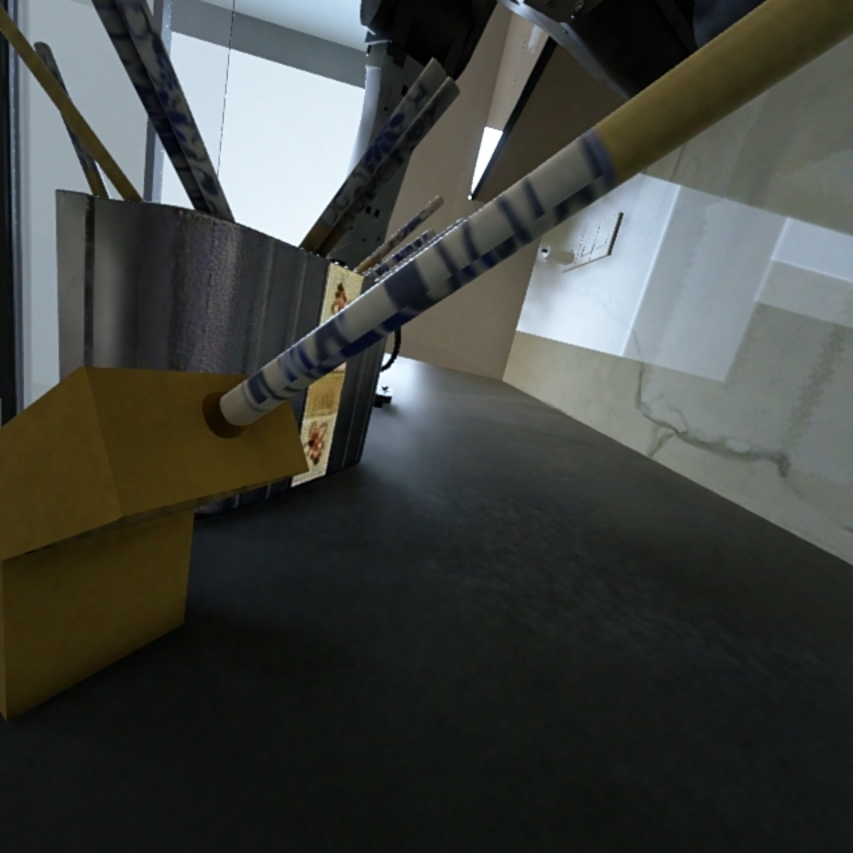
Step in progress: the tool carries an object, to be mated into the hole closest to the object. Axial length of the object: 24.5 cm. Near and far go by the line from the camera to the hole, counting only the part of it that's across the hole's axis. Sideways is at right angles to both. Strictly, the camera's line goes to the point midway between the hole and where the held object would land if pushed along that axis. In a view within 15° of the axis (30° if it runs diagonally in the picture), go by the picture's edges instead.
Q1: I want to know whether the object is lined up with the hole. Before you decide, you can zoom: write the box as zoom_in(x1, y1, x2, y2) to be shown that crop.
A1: zoom_in(130, 300, 340, 510)
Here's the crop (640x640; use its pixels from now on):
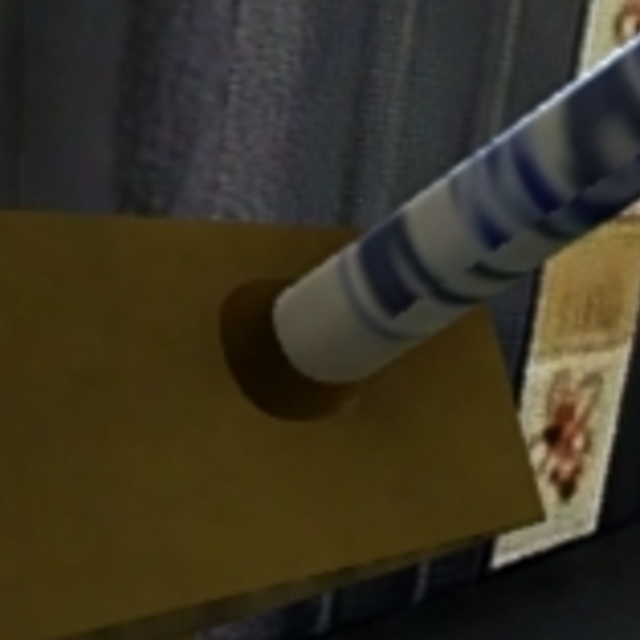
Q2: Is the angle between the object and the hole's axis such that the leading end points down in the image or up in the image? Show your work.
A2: Leading end at (319, 339)
20 mm back along its center line: (536, 192)
If it were straight, that would be at (547, 232)
The difference has a component of 40.8 px up in the image
At about 18.55 px/mm, that's 40.8 / 18.55 = 2.2 mm
Its tail end leans asin(2.2 / 20) = 6° that way, so its leading end points down in the image
So: down
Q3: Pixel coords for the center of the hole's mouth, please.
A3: (295, 348)
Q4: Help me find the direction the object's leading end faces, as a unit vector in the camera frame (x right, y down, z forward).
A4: [-0.81, 0.39, 0.43]
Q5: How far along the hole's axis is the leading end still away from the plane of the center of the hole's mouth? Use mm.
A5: 2.6 mm
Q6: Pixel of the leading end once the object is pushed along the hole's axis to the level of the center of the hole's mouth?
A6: (293, 352)
